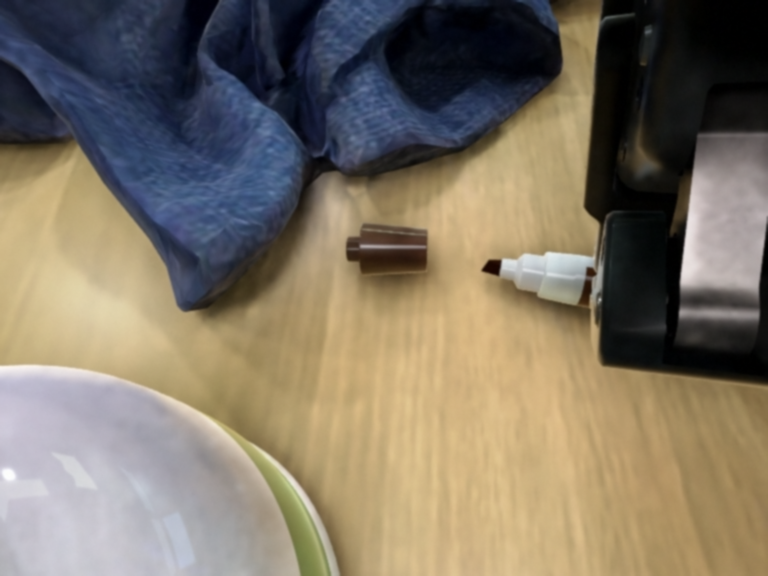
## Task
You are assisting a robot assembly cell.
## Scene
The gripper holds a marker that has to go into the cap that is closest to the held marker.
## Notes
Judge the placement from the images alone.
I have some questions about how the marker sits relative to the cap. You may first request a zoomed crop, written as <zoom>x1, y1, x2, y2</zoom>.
<zoom>370, 190, 560, 380</zoom>
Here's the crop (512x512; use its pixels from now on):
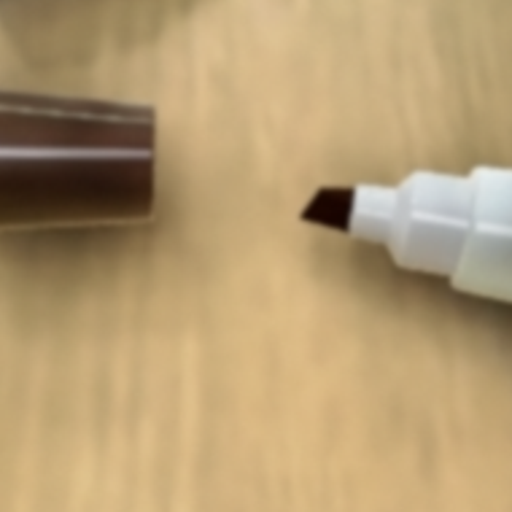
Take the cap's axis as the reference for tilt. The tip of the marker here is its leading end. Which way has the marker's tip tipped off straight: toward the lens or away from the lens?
Away from the lens, by 7°.
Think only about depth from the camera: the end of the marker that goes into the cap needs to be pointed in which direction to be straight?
Toward the camera
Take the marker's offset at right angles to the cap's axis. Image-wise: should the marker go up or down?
Up
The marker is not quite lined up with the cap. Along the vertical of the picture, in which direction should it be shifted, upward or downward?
Upward
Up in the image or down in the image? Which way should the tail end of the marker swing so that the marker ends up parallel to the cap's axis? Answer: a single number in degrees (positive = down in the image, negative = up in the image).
-8
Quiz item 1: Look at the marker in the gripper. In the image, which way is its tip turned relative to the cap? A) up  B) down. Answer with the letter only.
A
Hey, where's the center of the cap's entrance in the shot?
[153, 162]
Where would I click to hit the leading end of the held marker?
[301, 205]
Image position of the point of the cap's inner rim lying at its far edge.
[154, 163]
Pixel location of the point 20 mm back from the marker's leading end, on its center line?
[458, 230]
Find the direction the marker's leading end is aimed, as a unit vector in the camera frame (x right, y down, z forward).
[-0.97, -0.17, 0.19]
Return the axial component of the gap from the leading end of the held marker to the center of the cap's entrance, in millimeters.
19 mm
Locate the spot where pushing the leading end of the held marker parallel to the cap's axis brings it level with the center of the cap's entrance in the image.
[152, 202]
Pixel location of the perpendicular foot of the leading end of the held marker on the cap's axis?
[303, 165]
